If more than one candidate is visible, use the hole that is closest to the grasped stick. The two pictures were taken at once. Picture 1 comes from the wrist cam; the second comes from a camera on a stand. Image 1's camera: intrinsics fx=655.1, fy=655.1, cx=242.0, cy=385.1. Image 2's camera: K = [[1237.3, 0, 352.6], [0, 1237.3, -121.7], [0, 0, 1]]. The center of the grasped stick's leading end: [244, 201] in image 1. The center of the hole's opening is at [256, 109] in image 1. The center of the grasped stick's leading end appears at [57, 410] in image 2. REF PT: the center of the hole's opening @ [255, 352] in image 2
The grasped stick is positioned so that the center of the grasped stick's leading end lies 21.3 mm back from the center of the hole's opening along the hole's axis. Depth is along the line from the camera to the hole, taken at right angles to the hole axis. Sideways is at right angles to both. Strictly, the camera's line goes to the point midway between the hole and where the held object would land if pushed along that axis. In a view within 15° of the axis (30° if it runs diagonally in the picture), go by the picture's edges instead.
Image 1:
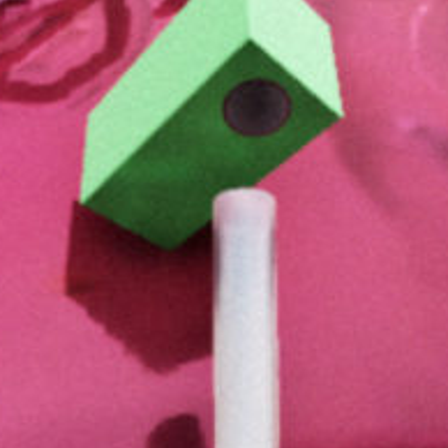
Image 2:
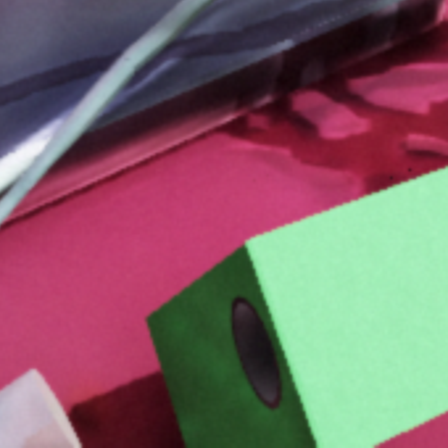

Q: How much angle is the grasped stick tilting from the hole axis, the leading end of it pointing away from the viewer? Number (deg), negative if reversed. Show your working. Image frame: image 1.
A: If it were straight, the grasped stick would be seen about 47° from end-on
It's seen about 68° from end-on
Its tail end leans 68 - 47 = 21° away from the viewer, so its leading end points toward the viewer
Answer: -21

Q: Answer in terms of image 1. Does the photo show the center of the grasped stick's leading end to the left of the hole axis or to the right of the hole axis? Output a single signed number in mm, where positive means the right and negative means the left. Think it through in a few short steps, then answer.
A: Leading end at [244, 201], hole at [256, 109]
Gap along the axis ≈ 21.3 mm
Pushed straight in, it lands at [239, 110]
Its miss has a component of 17.5 px to the left
Scale that way ≈ 5.64 px/mm
Offset = 17.5 / 5.64 = 3.1 mm
Answer: -3.1

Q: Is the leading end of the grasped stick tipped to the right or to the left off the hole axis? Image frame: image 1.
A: Right
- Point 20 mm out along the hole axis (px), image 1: [263, 194]
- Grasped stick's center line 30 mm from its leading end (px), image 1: [246, 384]
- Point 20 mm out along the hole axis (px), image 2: [79, 425]
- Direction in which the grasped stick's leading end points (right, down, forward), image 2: [0.82, -0.50, 0.29]
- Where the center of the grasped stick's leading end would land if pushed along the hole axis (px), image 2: [242, 335]

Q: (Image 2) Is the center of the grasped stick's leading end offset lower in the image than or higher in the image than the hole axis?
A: Higher

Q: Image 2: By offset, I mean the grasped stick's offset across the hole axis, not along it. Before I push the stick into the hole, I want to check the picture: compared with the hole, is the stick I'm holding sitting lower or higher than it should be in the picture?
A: higher
